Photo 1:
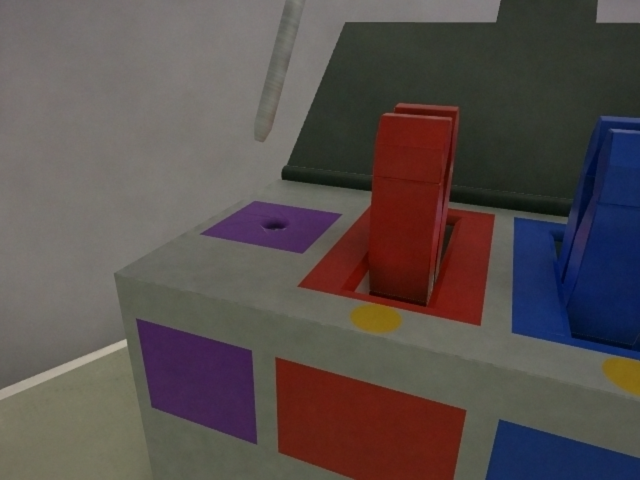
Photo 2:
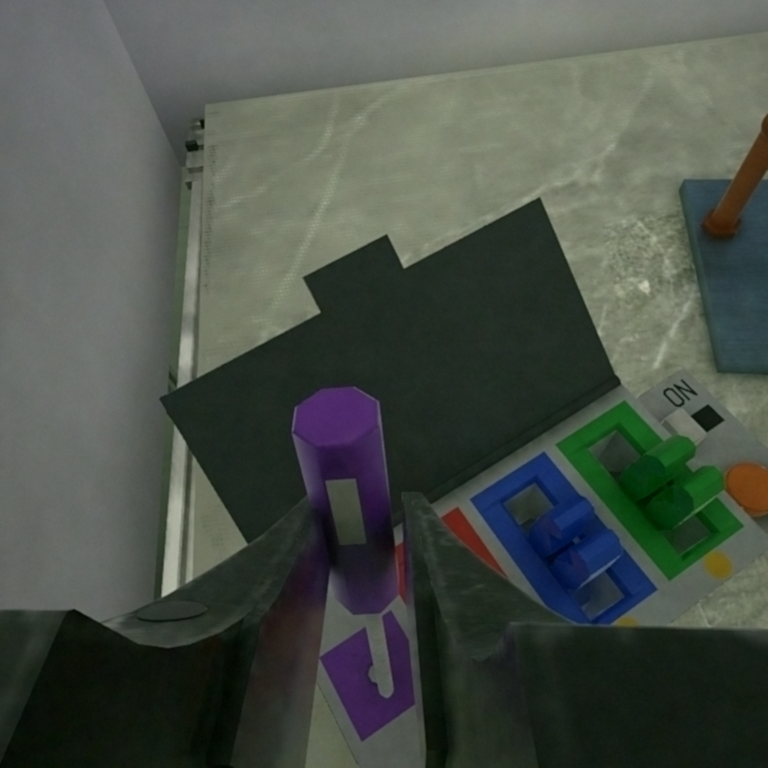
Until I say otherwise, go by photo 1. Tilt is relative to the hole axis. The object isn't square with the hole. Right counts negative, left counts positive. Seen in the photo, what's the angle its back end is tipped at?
-17°
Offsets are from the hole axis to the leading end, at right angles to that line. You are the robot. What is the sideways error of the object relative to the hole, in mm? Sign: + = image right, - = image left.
-4.0 mm
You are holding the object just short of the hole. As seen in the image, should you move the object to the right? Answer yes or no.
Yes
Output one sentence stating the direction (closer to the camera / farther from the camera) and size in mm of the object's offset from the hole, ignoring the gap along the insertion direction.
The object is 9.1 mm closer to the camera.
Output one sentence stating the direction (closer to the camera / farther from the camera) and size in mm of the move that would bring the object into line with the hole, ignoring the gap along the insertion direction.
Move it 9.1 mm farther from the camera.
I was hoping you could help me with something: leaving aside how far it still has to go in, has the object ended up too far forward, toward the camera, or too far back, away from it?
forward
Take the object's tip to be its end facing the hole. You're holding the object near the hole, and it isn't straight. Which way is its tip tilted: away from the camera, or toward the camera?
toward
